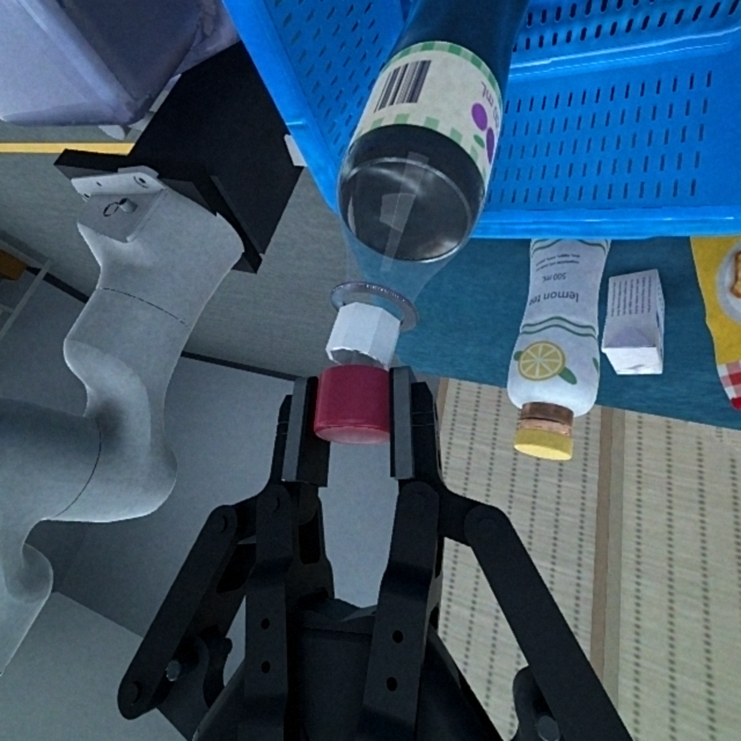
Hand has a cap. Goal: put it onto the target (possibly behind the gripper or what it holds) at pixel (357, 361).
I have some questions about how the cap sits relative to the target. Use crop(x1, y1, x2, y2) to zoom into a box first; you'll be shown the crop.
crop(260, 300, 430, 470)
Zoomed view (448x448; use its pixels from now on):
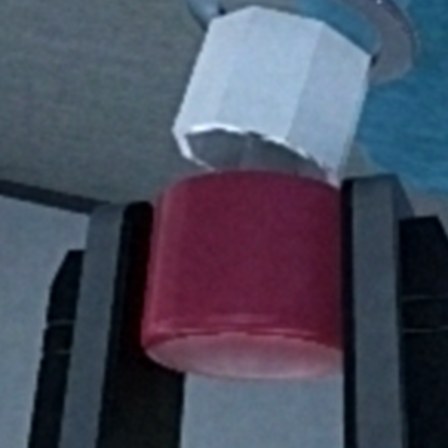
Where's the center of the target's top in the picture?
(257, 162)
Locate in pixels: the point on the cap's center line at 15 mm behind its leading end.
(254, 317)
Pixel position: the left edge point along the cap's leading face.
(154, 204)
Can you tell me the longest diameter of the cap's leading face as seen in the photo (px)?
210
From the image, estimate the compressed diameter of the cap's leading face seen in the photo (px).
81
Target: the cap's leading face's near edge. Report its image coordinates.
(271, 171)
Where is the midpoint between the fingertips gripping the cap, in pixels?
(258, 255)
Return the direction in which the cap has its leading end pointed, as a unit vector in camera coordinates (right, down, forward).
[0.04, -0.91, 0.42]
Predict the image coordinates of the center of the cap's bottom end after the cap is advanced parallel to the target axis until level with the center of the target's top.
(270, 182)
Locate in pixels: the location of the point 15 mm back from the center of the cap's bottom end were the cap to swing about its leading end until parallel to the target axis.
(228, 315)
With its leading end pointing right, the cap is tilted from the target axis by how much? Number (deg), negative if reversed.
-13
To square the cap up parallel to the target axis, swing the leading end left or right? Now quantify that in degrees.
13° right
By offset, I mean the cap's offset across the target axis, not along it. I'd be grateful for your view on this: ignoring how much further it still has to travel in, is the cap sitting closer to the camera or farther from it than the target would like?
farther
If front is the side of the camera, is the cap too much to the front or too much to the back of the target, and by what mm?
Too much to the back, 7 mm.
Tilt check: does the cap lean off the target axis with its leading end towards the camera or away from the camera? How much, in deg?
8° away
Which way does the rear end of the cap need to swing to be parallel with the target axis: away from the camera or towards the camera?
away
